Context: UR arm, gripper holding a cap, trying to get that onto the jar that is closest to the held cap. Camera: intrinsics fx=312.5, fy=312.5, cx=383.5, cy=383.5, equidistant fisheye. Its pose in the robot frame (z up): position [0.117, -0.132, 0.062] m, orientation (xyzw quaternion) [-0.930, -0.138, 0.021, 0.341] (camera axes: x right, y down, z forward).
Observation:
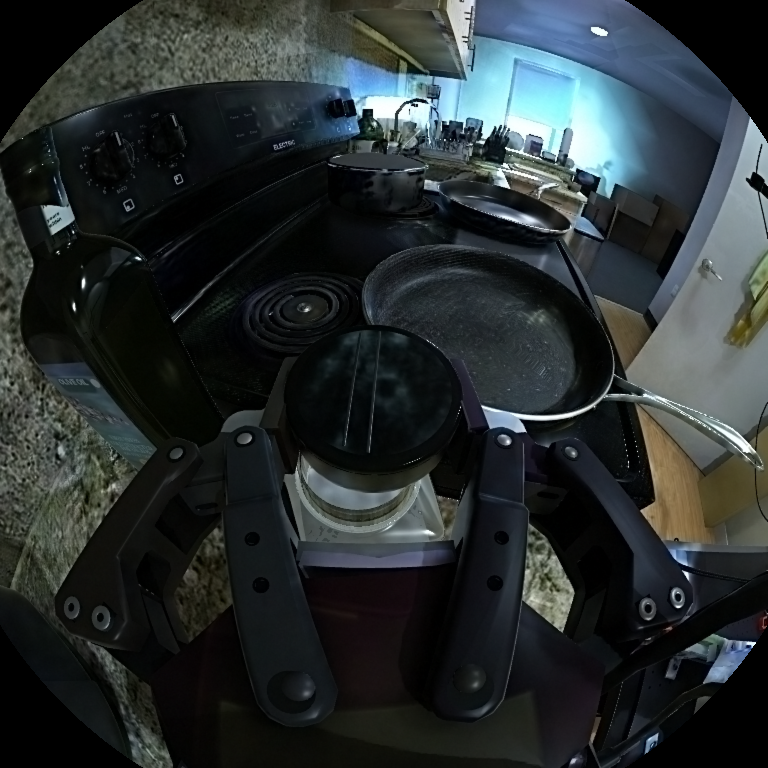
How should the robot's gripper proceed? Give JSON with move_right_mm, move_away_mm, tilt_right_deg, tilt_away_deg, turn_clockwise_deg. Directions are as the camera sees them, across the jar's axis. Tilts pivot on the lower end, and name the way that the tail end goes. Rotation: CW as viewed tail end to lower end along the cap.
{"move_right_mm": -5.7, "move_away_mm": -3.9, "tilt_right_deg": 0, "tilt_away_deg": 2, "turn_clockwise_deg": 0}
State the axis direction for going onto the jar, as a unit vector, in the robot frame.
[0.00, 0.00, -1.00]
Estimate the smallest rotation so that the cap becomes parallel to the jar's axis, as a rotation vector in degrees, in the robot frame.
[-2, 0, 0]
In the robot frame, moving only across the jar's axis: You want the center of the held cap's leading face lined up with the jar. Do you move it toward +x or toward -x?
-x
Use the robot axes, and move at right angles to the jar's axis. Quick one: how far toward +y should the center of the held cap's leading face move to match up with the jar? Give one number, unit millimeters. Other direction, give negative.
-5.5
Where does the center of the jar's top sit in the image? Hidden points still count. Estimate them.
[357, 454]
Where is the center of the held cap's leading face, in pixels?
[372, 418]
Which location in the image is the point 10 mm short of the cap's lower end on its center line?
[373, 401]
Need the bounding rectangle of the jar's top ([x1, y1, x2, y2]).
[295, 404, 418, 513]
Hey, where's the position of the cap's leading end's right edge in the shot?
[449, 417]
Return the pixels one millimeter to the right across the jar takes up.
2.5
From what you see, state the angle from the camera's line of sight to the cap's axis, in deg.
32°
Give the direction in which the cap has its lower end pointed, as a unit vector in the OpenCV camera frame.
[-0.05, 0.61, 0.79]
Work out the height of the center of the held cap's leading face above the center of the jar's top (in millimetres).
20.0 mm
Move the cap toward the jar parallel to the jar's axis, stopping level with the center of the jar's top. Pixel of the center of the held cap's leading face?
[371, 445]
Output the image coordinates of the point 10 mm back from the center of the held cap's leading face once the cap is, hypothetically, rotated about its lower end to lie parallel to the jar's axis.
[373, 400]
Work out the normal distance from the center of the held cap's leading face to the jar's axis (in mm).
6.9 mm
